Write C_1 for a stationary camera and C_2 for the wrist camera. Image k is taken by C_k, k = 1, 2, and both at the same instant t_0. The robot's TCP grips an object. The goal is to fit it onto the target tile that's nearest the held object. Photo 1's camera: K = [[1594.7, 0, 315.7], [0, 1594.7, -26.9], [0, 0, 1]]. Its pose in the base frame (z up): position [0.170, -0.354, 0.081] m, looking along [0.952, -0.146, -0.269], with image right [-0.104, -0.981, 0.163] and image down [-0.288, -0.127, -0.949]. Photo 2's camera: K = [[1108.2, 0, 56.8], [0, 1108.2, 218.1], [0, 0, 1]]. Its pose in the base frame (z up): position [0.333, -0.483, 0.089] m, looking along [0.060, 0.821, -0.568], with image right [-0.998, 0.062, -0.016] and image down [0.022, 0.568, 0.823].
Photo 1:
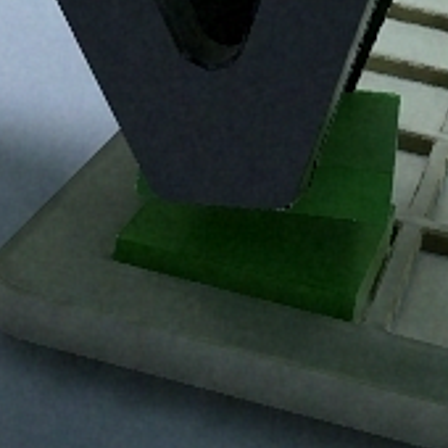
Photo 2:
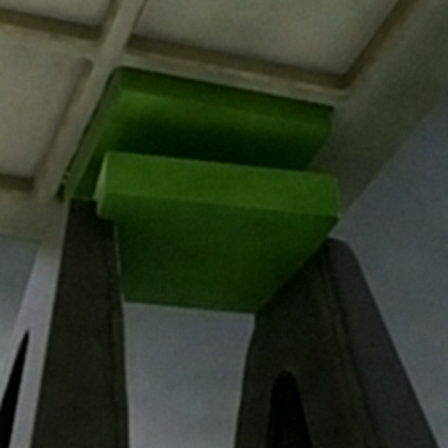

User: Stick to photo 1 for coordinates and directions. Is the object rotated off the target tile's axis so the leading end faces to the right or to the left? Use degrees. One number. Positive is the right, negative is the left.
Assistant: 4
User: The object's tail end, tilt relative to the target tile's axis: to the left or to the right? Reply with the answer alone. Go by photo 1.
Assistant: left
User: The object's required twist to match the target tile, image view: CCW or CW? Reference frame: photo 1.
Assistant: CW
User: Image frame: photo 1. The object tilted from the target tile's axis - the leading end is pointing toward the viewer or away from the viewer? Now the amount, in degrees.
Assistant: 1° toward
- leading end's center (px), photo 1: (274, 165)
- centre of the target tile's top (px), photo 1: (264, 219)
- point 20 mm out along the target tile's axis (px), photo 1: (294, 43)
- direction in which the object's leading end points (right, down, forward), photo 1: [-0.09, 0.97, 0.24]
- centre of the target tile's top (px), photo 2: (191, 176)
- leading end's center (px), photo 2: (196, 220)
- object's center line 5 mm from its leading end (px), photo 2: (196, 258)
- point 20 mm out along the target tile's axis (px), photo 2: (200, 323)
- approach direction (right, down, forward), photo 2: [0.02, -0.82, 0.57]
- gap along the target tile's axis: 6 mm
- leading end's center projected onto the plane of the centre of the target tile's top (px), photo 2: (193, 176)
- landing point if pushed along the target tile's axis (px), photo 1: (265, 220)
